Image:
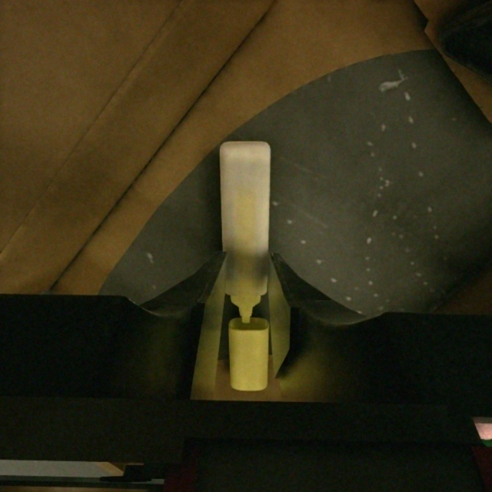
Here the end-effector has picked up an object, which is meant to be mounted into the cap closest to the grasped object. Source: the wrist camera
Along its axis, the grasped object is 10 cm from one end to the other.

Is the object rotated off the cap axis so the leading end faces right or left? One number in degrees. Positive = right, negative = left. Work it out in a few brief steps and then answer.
Leading end at (245, 321)
50 mm back along its center line: (245, 244)
If it were straight, that would be at (245, 239)
The difference has a component of 0.3 px right
At about 1.88 px/mm, that's 0.3 / 1.88 = 0.2 mm
Its rear end leans asin(0.2 / 50) = 0° that way
=> 0

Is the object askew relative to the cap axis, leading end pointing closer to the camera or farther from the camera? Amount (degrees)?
9 degrees farther

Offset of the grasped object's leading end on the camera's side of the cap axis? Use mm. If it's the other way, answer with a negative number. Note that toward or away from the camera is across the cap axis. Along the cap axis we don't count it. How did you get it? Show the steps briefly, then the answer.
Leading end at (245, 321), cap at (248, 323)
Gap along the axis ≈ 2.2 mm
Pushed straight in, it lands at (245, 325)
Its miss has a component of 1.5 px closer to the camera
Scale that way ≈ 0.86 px/mm
Offset = 1.5 / 0.86 = 1.7 mm
=> +1.7
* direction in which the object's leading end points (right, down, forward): [0.00, 0.92, 0.40]
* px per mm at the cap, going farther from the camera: 0.9
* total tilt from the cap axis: 9 degrees
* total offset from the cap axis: 2.4 mm
